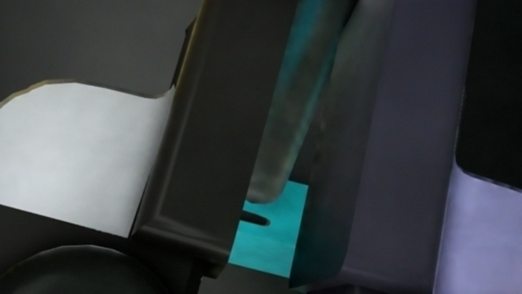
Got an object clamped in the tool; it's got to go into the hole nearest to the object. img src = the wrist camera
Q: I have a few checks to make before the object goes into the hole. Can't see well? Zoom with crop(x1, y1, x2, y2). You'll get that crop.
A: crop(140, 94, 340, 294)
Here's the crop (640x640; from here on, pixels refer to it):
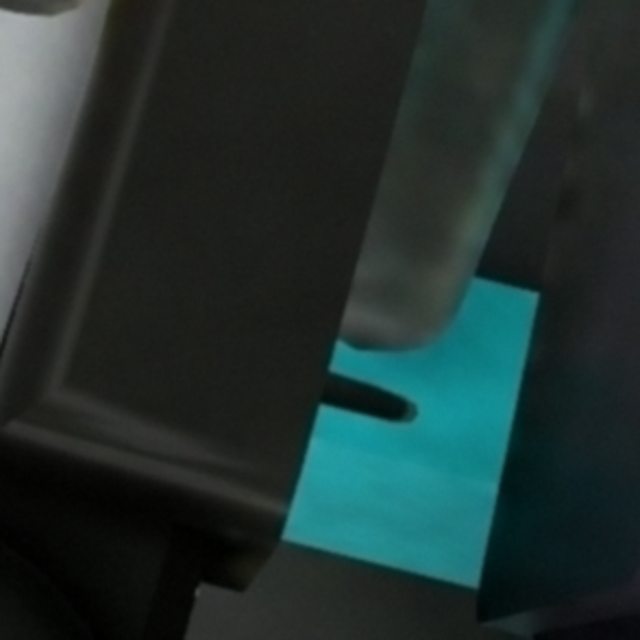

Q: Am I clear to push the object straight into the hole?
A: No. Tilt the object's rear end 5° away from the camera, pivoting on its leading end. Move the object 2.3 mm away from the camera. Then push it straight in.

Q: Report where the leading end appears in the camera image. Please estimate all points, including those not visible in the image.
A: (338, 335)

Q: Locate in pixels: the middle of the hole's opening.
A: (320, 386)

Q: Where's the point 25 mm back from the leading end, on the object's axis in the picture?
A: (375, 226)

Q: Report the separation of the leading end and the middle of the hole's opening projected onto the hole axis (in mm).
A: 18.3

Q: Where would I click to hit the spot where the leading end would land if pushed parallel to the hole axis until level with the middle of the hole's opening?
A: (320, 411)
